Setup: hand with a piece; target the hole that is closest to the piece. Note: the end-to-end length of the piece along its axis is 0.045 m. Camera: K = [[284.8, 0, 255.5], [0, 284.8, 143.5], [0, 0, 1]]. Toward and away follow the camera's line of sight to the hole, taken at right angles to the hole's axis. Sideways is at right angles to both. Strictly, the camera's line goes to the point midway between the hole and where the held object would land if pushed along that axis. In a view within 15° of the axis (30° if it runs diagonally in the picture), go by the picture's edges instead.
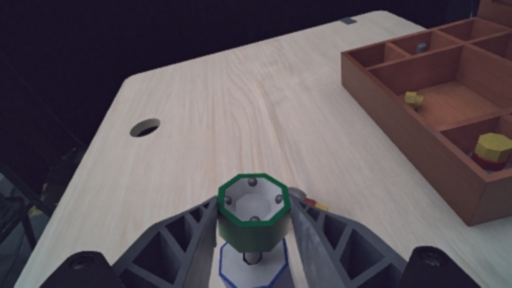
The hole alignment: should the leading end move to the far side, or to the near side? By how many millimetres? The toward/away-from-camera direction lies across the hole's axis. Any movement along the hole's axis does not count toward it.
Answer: far side, 3 mm
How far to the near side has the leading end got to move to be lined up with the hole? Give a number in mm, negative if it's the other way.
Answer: -3
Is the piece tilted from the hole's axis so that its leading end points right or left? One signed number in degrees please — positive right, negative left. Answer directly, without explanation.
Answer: -13
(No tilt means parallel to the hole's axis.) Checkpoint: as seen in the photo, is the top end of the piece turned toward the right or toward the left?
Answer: right
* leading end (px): (252, 259)
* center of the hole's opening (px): (252, 255)
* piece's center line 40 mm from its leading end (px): (253, 205)
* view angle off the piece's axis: 32 degrees
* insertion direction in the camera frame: [0.21, 0.76, 0.61]
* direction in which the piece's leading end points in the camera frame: [-0.02, 0.81, 0.58]
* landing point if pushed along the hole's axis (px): (252, 260)
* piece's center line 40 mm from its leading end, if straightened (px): (232, 210)
